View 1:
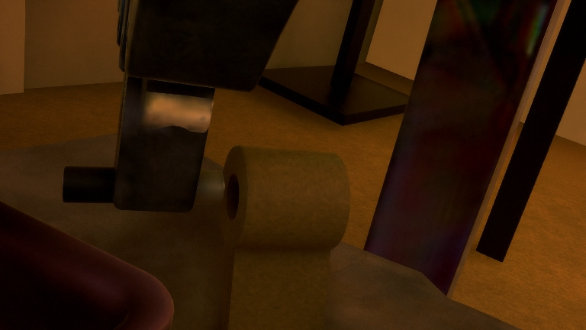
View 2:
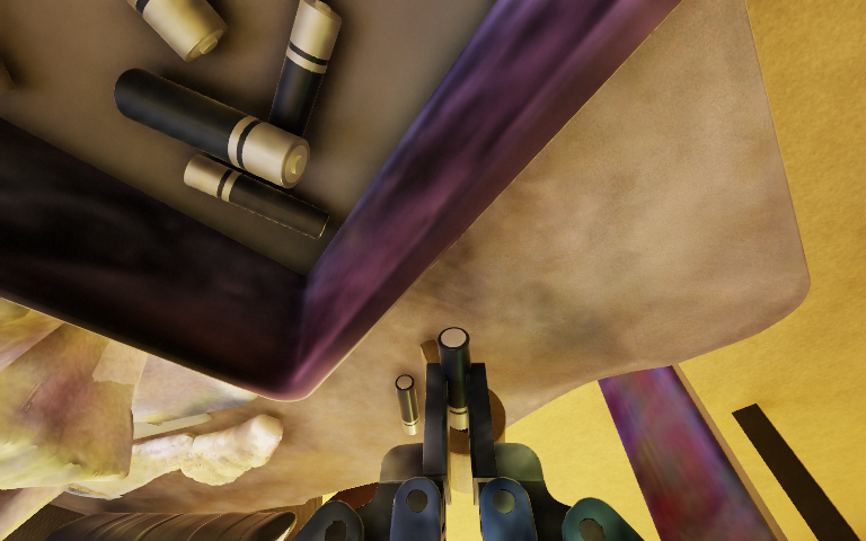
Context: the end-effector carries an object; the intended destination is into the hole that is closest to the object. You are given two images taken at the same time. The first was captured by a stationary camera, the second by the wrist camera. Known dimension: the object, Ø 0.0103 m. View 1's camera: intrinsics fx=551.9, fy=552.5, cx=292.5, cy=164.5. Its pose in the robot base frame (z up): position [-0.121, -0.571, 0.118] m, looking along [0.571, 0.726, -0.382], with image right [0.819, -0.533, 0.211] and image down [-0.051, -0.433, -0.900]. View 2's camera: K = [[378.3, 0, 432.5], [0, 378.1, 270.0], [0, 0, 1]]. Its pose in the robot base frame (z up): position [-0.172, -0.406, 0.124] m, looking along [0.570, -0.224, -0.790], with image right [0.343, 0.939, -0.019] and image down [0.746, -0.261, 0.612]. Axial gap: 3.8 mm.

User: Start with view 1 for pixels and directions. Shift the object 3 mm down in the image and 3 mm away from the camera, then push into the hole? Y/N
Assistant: Yes. It's already straight, so go ahead.
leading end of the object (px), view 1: (223, 187)
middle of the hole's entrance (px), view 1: (232, 197)
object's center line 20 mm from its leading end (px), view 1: (155, 186)
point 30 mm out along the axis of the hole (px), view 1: (131, 192)
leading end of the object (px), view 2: (460, 419)
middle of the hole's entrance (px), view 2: (465, 414)
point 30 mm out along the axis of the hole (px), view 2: (461, 366)
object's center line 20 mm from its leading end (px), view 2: (457, 386)
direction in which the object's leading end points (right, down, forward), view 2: [0.09, 0.81, 0.59]
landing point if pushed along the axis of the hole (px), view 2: (460, 424)
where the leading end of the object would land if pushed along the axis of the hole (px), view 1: (236, 188)
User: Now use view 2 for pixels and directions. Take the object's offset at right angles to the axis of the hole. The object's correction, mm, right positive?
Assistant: 2 mm
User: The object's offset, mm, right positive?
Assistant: -2 mm
